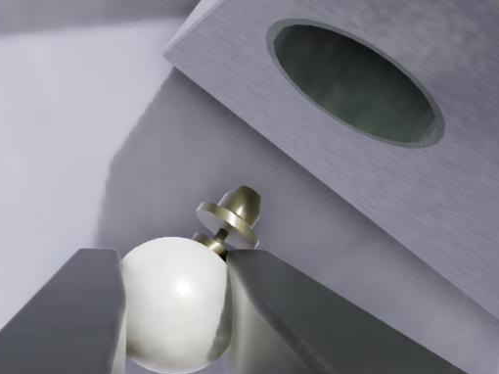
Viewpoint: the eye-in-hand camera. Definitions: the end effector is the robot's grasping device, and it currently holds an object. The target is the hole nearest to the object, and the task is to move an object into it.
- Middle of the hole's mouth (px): (351, 85)
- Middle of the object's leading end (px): (252, 191)
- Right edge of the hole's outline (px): (431, 136)
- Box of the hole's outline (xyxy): [274, 25, 435, 142]
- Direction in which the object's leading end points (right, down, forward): [0.60, -0.76, 0.27]
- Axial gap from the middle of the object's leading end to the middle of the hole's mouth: 11.2 mm
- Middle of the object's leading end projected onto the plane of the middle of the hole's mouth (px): (311, 105)
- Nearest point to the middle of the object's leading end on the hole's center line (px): (287, 178)
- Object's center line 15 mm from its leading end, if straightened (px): (167, 314)

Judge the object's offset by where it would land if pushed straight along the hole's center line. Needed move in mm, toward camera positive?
9.5 mm

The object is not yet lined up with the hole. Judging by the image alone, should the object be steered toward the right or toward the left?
Toward the right

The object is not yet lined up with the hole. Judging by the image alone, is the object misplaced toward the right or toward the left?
Toward the left

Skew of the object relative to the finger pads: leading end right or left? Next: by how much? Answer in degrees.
36° right
